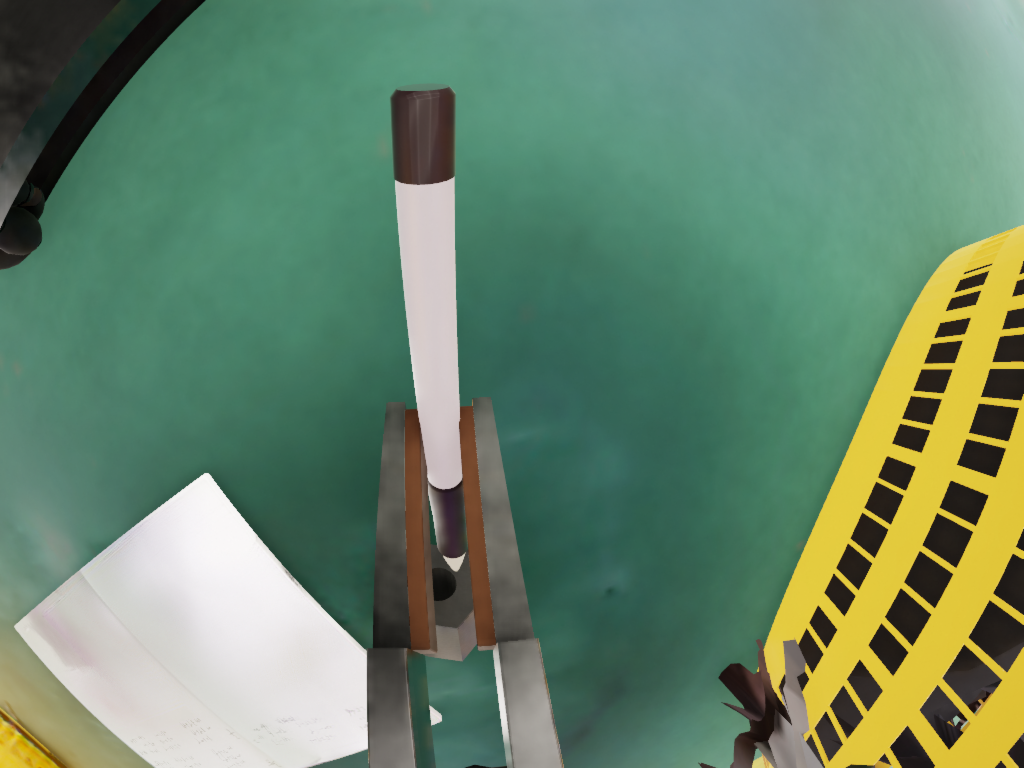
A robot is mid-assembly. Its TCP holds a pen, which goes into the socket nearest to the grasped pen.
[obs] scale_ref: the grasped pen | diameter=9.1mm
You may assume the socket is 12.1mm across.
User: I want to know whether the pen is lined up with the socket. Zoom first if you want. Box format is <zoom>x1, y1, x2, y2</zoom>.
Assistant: <zoom>420, 520, 540, 640</zoom>
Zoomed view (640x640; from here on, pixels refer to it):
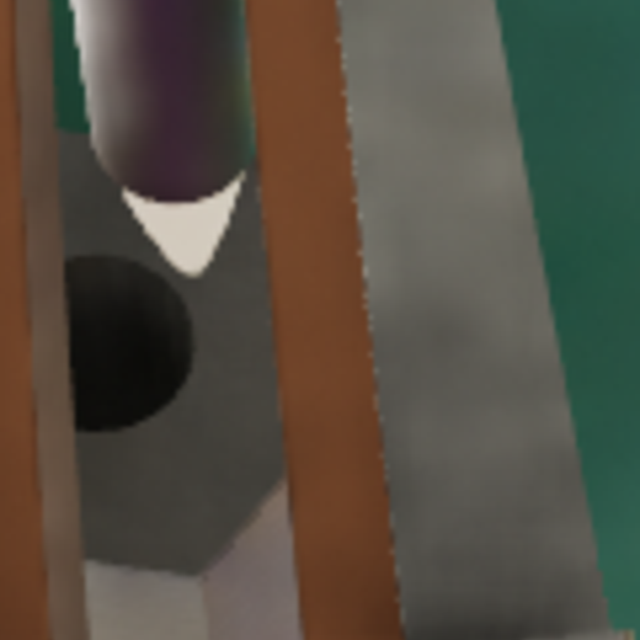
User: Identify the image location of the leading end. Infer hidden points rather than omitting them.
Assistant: [192, 273]
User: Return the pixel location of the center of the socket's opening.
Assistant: [96, 342]
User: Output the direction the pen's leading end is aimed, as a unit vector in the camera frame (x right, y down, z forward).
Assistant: [-0.05, 0.71, 0.70]
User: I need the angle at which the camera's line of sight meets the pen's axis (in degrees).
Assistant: 23°
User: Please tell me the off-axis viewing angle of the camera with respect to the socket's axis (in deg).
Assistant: 22°
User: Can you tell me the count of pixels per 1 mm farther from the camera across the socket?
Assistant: 14.6
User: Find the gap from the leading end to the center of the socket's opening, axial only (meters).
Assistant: 0.0019 m
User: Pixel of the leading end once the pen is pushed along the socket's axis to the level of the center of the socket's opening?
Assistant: [194, 285]
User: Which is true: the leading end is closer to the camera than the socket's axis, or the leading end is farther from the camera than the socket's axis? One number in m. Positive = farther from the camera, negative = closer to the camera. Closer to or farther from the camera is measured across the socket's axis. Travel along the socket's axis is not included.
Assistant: 0.0030
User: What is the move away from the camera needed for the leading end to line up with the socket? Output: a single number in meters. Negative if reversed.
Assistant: -0.0030
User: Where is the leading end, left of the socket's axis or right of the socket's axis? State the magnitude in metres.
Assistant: Right, 0.0065 m
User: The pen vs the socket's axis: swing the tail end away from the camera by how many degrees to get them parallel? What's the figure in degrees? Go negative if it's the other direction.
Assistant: 0
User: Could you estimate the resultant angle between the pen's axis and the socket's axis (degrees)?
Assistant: 1°
